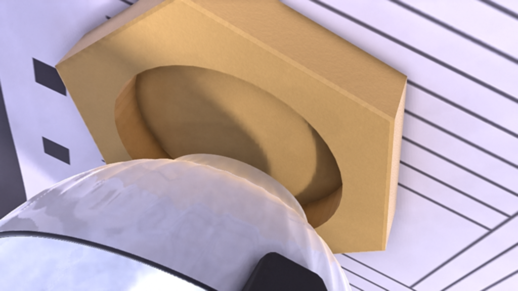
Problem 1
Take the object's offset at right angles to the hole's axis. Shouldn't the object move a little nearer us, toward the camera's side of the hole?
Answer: Yes
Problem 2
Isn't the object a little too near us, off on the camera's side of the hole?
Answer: No
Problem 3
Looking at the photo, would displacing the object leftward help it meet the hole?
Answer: Yes
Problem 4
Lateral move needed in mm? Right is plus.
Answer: -10 mm
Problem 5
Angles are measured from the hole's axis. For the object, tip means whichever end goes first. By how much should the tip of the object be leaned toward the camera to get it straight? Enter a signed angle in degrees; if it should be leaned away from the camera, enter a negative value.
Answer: 3°
